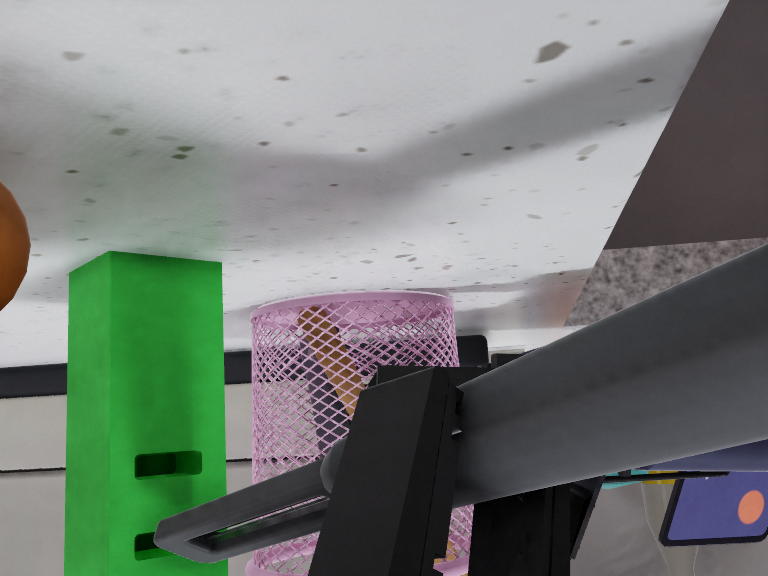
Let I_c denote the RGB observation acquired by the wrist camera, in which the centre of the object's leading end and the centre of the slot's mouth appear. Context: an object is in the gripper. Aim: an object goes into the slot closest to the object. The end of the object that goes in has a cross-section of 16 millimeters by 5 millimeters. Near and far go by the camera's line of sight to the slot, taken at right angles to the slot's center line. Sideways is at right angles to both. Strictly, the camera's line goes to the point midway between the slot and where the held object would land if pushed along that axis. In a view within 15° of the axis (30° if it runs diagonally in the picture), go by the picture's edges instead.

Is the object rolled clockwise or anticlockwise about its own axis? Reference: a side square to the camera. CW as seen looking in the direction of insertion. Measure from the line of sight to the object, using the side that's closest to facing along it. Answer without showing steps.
Clockwise

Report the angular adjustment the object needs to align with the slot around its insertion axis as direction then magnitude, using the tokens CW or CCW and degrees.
CCW 26

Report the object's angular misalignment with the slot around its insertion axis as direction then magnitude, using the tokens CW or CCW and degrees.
CW 26

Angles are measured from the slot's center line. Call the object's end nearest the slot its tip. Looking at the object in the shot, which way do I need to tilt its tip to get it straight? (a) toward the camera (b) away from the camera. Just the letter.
b

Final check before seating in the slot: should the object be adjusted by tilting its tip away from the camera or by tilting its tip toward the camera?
It should be adjusted by tilting its tip 3° away from the camera.

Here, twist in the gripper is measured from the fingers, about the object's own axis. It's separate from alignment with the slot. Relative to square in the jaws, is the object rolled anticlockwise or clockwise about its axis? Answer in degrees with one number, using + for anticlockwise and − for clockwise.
1

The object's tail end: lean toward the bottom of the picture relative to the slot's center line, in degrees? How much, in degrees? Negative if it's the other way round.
-15

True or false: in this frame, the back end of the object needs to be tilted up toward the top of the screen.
False

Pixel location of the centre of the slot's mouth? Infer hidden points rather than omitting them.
x=169, y=542

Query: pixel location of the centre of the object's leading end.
x=178, y=544

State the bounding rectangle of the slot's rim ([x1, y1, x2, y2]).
[134, 524, 203, 561]

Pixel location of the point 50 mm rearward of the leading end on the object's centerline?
x=327, y=494

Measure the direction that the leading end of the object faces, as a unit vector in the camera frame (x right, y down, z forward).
[-0.71, 0.39, 0.59]

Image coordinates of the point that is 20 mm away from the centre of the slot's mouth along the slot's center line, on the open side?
x=211, y=550

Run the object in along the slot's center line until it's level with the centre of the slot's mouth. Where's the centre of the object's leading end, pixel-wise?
x=169, y=542

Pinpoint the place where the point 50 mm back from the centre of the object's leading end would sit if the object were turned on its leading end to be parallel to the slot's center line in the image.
x=306, y=567
